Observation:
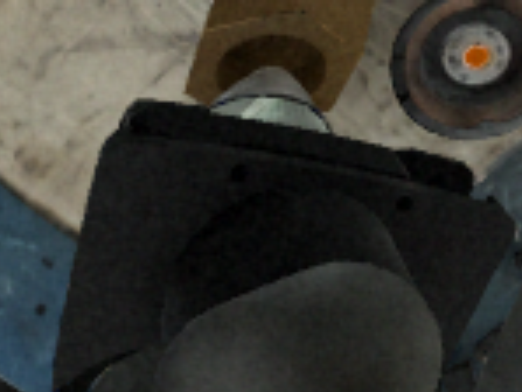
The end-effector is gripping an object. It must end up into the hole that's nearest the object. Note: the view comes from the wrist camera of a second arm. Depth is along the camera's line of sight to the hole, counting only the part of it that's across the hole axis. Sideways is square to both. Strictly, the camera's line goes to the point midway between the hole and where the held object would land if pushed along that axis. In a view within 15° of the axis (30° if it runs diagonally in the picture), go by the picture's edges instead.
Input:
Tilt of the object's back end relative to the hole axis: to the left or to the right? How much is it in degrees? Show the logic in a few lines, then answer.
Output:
Leading end at x=270, y=80
10 mm back along its center line: x=265, y=100
If it were straight, that would be at x=265, y=101
The difference has a component of 0.2 px to the left
At about 3.03 px/mm, that's 0.2 / 3.03 = 0.1 mm
Its back end leans asin(0.1 / 10) = 1° that way, so its leading end points to the right
Answer: left, 1°
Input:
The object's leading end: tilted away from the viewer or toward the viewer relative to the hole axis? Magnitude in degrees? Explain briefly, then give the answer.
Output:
If it were straight, the object would be seen about 47° from end-on
It's seen about 45° from end-on
Its back end leans 47 - 45 = 2° toward the viewer, so its leading end points away from the viewer
Answer: away, 2°
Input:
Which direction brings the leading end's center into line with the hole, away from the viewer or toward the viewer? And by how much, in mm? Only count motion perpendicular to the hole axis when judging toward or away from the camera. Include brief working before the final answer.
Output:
Leading end at x=270, y=80, hole at x=270, y=72
Gap along the axis ≈ 2.2 mm
Pushed straight in, it lands at x=271, y=75
Its miss has a component of 3.2 px away from the viewer
Scale that way ≈ 2.02 px/mm
Offset = 3.2 / 2.02 = 1.6 mm
Answer: toward, 1.6 mm
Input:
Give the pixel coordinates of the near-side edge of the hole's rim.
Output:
x=279, y=34
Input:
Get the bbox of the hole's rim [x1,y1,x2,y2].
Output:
[214, 34, 326, 107]
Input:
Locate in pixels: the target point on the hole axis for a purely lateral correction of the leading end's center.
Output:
x=269, y=77
